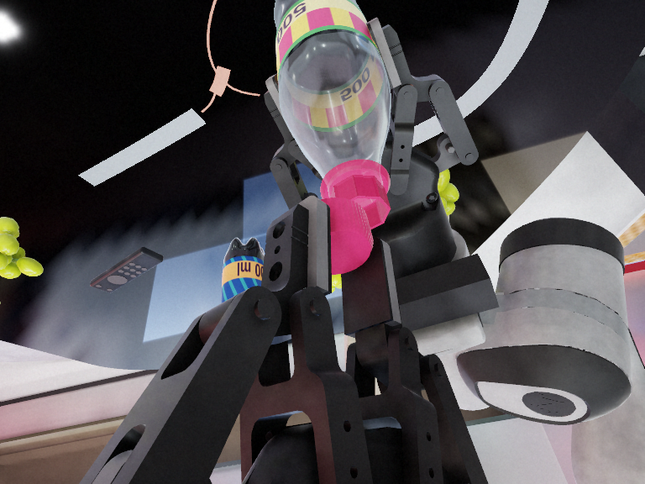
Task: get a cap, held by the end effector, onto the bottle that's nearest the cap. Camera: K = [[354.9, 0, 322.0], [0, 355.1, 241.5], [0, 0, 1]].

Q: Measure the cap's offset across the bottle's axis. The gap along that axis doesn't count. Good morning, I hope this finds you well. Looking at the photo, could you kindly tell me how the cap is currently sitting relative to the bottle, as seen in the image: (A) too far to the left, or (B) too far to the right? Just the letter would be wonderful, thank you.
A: A

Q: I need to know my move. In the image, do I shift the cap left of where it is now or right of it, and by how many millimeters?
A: Right of it, 13.4 mm

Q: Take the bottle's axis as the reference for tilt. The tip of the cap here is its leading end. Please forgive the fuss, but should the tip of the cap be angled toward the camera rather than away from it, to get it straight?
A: Yes

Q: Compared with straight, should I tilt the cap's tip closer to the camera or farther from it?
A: Closer to the camera.

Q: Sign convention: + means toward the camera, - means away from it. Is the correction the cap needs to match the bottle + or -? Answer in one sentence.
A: The correction is -.

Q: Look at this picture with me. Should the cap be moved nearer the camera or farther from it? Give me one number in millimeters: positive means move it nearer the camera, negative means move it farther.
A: -3.5 mm
